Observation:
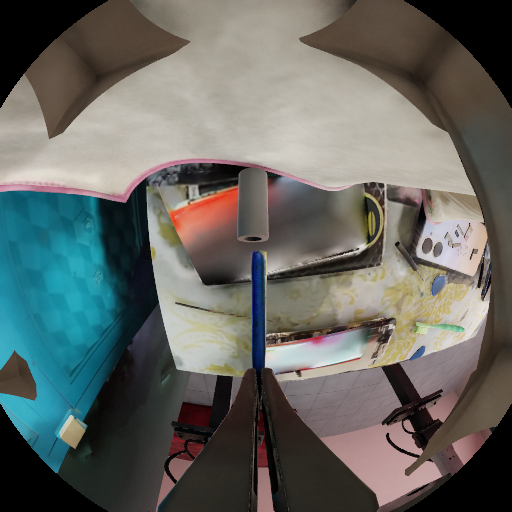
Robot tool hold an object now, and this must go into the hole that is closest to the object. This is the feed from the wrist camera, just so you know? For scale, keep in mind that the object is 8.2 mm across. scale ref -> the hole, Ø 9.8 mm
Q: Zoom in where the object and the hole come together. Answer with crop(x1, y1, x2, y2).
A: crop(220, 230, 320, 330)
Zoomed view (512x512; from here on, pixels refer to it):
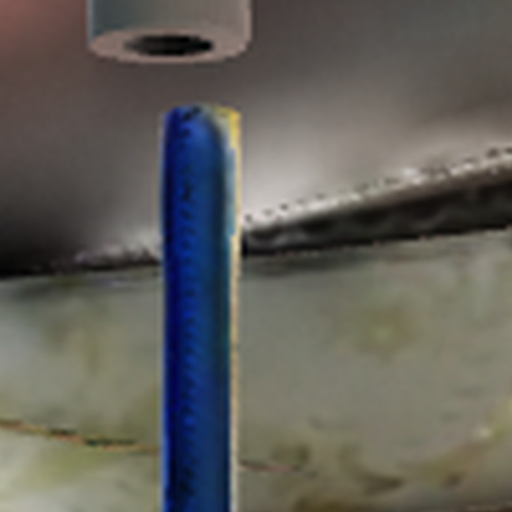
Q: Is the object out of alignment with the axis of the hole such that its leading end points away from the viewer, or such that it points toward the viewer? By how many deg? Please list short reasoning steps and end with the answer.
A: If it were straight, the object would be seen about 81° from end-on
It's seen about 70° from end-on
Its rear end leans 81 - 70 = 11° toward the viewer, so its leading end points away from the viewer
Final answer: 11° away
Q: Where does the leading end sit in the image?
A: (200, 118)
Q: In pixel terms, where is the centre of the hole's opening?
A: (168, 46)
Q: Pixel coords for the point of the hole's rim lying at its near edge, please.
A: (167, 34)
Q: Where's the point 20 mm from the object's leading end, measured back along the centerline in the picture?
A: (199, 307)
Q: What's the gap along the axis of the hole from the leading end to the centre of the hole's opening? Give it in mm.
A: 7.8 mm
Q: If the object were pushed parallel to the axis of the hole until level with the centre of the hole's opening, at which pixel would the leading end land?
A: (199, 45)
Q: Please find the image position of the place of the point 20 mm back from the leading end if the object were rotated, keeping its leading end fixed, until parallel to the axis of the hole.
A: (201, 310)
